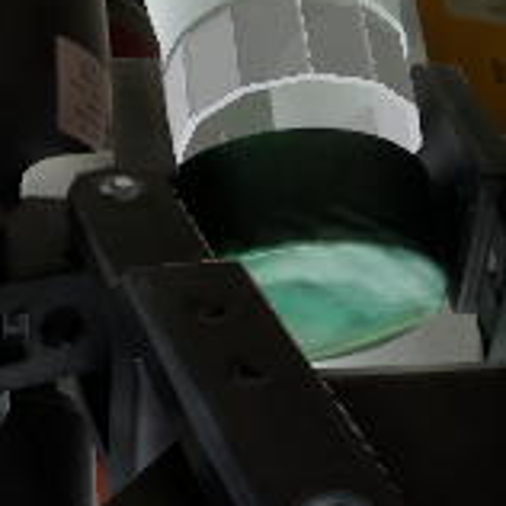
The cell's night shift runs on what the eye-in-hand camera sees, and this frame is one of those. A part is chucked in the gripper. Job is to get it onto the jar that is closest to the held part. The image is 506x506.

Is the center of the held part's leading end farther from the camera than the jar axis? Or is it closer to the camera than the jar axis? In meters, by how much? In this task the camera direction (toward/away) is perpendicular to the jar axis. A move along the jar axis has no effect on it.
0.0064 m farther
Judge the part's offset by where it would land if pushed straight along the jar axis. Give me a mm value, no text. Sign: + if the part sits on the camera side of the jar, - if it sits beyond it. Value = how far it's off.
-6.4
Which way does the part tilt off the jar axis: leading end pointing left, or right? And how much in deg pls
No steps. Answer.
1° right
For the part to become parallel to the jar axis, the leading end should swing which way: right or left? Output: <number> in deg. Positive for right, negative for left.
-1
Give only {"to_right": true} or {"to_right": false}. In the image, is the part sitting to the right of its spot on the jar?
{"to_right": false}
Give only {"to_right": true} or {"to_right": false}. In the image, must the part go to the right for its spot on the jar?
{"to_right": true}
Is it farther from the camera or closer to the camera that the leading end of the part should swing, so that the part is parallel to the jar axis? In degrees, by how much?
1° farther
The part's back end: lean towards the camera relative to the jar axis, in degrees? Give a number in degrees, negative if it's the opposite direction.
-1
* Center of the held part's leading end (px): (291, 204)
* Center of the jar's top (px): (298, 150)
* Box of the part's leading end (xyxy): [148, 123, 431, 269]
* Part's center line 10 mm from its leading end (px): (298, 265)
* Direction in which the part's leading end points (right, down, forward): [-0.03, -0.78, 0.62]
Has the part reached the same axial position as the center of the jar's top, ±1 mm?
No
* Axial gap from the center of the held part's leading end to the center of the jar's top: 0.0049 m
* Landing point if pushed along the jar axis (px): (287, 176)
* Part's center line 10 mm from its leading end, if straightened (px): (299, 265)
